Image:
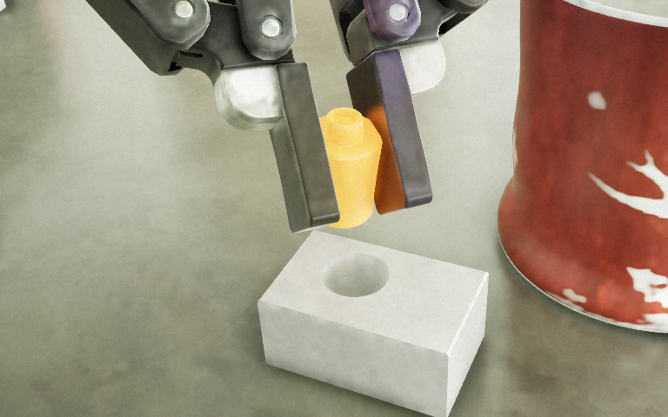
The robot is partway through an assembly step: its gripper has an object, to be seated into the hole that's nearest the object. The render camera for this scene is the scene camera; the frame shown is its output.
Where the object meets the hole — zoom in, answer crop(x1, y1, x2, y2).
crop(120, 20, 460, 360)
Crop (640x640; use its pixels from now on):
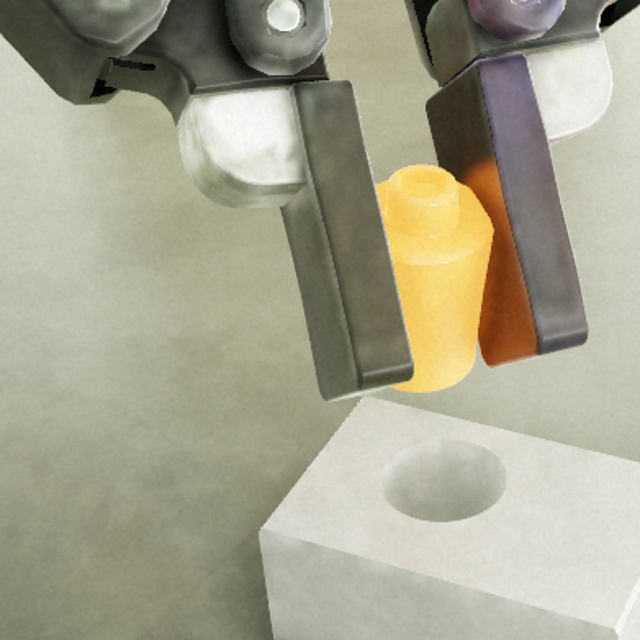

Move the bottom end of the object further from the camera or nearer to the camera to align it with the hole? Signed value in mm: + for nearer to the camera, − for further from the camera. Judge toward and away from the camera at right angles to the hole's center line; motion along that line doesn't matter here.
-2

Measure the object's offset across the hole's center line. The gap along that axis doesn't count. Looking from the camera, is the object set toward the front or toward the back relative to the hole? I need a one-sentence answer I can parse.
It is set toward the front.

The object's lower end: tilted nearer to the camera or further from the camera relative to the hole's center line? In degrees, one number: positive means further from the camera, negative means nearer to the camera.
6.4

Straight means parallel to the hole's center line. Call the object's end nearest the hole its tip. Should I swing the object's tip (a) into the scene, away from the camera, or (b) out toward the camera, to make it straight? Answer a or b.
b

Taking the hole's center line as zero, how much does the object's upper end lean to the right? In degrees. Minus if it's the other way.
3.7

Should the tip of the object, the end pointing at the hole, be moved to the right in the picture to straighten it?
Yes
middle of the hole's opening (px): (443, 479)
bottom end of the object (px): (418, 353)
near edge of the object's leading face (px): (419, 393)
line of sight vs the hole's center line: 49.7°
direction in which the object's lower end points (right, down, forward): [-0.01, 0.74, 0.67]
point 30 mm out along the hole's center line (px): (434, 307)
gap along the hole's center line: 24 mm
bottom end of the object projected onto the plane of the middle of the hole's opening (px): (425, 487)
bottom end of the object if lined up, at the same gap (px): (436, 345)
